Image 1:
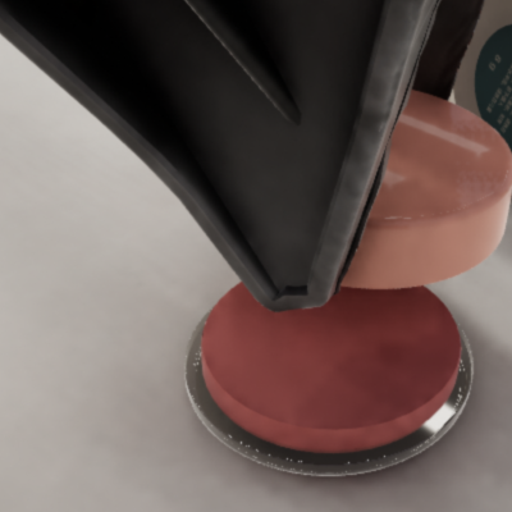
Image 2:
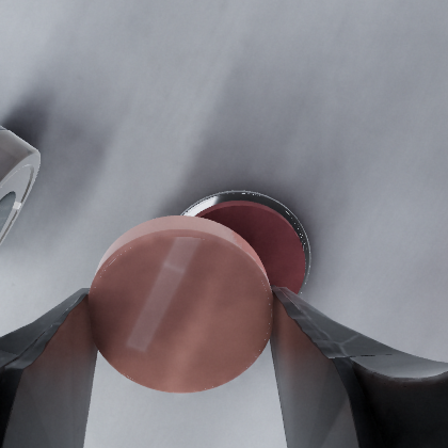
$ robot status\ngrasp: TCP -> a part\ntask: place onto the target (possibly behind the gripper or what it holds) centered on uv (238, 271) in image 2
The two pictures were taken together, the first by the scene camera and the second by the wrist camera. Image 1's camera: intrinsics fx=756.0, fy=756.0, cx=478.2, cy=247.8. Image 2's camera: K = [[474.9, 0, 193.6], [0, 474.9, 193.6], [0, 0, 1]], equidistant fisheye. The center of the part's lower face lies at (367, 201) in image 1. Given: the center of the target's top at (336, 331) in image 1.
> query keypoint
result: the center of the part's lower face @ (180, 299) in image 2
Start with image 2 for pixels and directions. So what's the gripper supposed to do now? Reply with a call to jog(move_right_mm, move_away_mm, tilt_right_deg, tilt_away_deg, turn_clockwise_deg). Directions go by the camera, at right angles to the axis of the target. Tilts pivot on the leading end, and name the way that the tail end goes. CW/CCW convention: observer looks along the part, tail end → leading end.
jog(19.6, 0.1, 0, 0, 0)
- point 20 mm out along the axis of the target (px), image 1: (341, 245)
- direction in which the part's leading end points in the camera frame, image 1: [-0.16, 0.81, 0.57]
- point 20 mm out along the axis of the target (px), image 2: (243, 297)
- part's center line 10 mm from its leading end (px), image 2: (180, 315)
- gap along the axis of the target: 17.7 mm
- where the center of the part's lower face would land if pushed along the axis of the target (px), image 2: (182, 276)
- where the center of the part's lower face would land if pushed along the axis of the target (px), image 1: (361, 272)
